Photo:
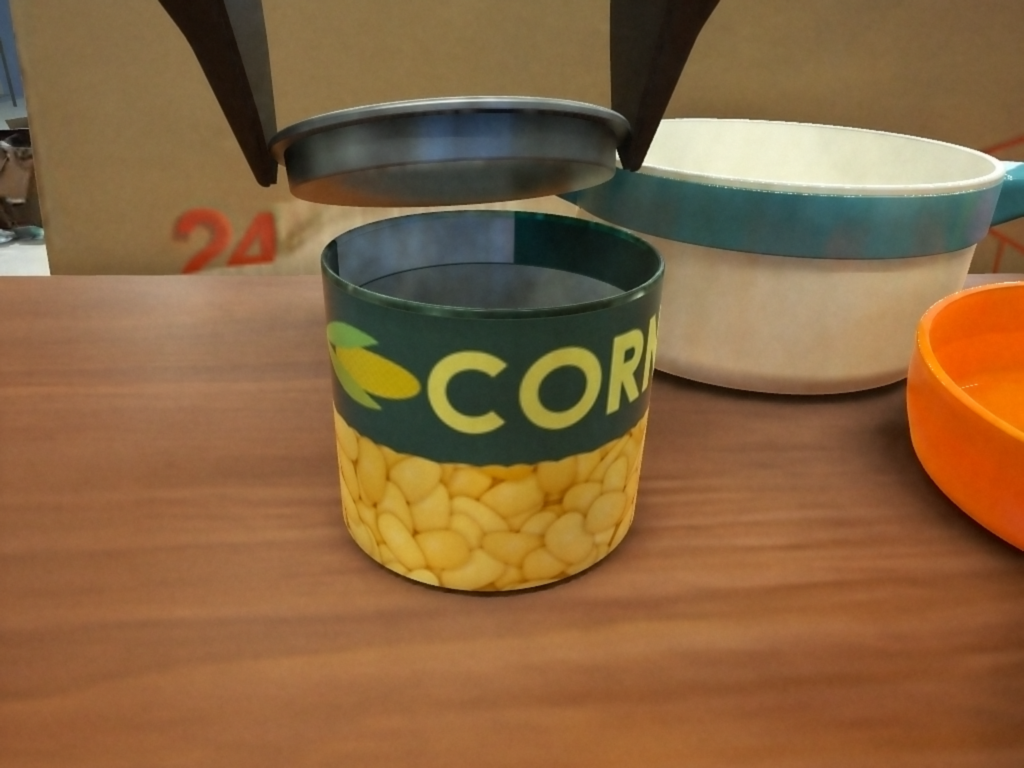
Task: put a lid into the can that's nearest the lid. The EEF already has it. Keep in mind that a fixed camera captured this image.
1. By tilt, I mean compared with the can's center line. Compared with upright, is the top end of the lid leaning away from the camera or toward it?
away
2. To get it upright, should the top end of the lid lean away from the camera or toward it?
toward
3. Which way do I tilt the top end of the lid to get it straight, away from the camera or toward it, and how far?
Toward the camera, 19.2 degrees
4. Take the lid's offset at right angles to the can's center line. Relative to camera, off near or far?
Far
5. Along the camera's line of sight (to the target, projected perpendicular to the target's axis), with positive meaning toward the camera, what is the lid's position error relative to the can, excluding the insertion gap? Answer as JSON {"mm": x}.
{"mm": -5.2}
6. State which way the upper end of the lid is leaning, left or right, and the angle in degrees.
Left, 4.3 degrees
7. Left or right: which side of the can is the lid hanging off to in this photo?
left
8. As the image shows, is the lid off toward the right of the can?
No
